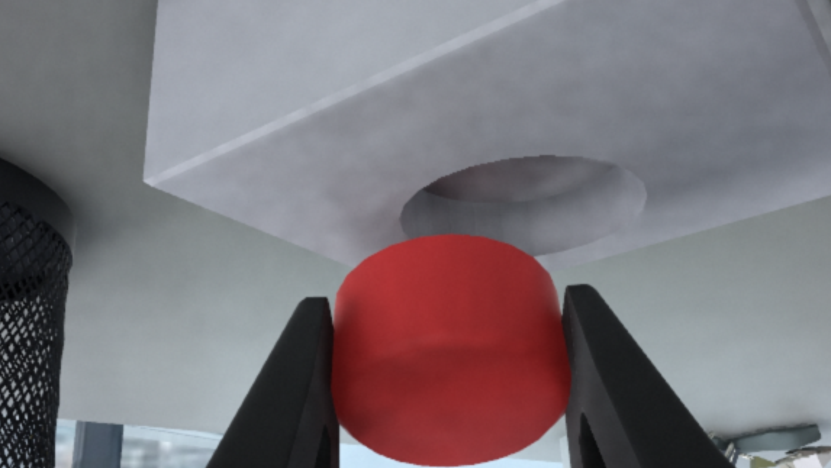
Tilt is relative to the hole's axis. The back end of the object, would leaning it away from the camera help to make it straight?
Yes
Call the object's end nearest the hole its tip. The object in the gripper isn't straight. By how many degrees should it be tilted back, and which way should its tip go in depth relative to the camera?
21°, tip toward the camera
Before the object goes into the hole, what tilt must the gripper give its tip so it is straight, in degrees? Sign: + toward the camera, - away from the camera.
+21°
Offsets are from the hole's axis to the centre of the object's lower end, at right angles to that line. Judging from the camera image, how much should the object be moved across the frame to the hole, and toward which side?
12 mm toward the right
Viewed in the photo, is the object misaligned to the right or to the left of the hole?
Left
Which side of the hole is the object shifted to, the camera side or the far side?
The far side, 4 mm.
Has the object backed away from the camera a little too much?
Yes
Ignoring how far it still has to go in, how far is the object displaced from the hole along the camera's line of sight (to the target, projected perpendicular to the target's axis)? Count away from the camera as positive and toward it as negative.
+4 mm
